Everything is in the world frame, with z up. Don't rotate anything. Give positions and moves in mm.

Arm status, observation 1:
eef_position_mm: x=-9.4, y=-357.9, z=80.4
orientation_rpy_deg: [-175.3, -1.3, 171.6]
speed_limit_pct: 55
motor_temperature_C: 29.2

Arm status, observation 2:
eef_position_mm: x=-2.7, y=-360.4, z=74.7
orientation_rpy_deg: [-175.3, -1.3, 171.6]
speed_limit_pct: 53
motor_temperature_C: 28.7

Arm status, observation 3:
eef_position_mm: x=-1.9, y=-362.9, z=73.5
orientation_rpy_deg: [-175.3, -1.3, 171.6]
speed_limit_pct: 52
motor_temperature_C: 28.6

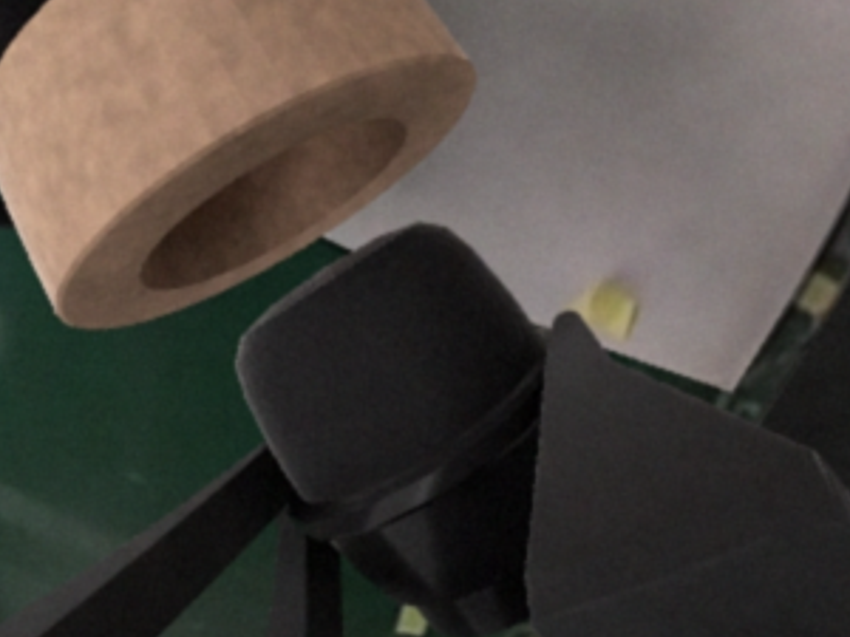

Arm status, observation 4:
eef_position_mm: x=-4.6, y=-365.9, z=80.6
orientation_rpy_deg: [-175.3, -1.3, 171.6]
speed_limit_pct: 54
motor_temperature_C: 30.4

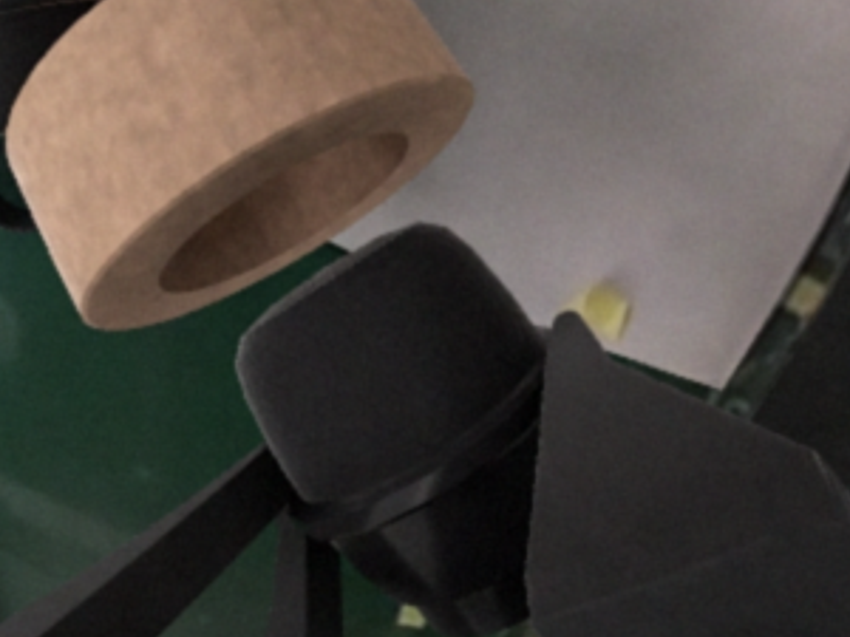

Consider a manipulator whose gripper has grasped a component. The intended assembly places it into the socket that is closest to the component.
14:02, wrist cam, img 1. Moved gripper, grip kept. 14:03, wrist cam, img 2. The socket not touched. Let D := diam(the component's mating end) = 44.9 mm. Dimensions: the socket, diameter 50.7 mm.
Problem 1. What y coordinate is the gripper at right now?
-365.9 mm
